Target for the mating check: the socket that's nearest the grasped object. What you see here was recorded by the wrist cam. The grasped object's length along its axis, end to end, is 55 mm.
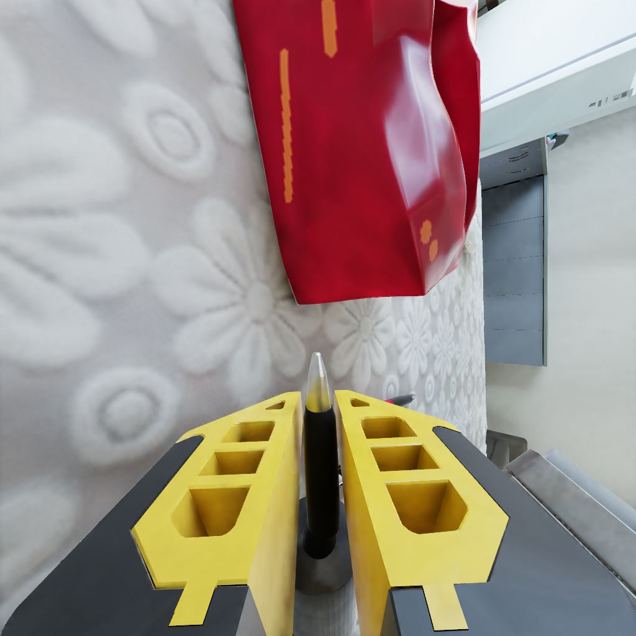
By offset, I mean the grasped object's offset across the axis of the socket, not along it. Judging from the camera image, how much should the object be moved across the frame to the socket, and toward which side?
1.9 mm toward the left
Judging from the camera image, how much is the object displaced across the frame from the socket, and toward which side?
1.9 mm toward the right
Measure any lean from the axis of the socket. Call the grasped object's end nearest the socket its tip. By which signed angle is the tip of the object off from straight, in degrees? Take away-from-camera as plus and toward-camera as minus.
-16°
